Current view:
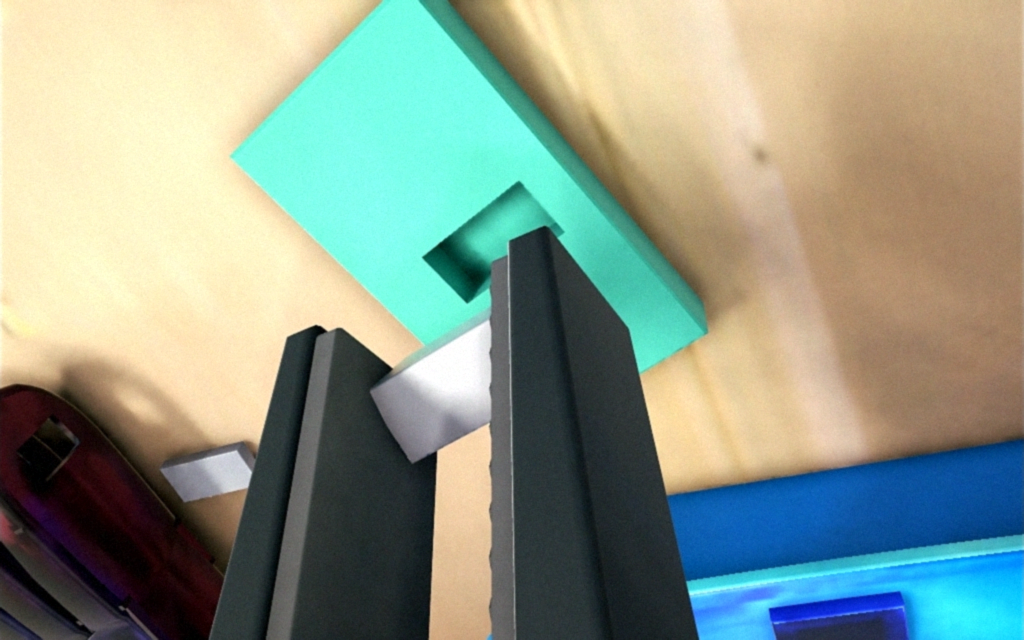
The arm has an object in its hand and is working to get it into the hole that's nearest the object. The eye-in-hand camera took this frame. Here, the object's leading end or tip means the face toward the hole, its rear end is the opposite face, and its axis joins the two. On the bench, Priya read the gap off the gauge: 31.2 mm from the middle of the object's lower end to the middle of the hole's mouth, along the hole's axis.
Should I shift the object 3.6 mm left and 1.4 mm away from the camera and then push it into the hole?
No. Tilt the object's rear end 13.2 degrees right and 9.8 degrees away from the camera, pivoting on its leading end. Twist it 4.2 degrees counterclockwise, as seen from its rear end. Then make that move, and guide it straight in.
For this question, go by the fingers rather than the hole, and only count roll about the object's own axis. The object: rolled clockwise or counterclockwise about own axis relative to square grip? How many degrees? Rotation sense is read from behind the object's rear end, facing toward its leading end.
counterclockwise, 8.8 degrees
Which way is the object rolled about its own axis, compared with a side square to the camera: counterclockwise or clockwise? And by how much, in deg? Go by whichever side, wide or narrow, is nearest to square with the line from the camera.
clockwise, 15.1 degrees
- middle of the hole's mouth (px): x=491, y=245
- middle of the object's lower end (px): x=487, y=355
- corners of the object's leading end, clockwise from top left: x=405, y=357, x=530, y=281, x=576, y=352, x=448, y=422
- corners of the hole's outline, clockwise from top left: x=421, y=257, x=518, y=180, x=565, y=232, x=467, y=303
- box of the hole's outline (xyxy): [421, 180, 565, 303]
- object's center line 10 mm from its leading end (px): x=459, y=385
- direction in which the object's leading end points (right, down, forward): [0.29, -0.30, 0.91]
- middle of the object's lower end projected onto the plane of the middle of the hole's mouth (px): x=516, y=243
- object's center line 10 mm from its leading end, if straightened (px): x=475, y=404
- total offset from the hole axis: 3.9 mm
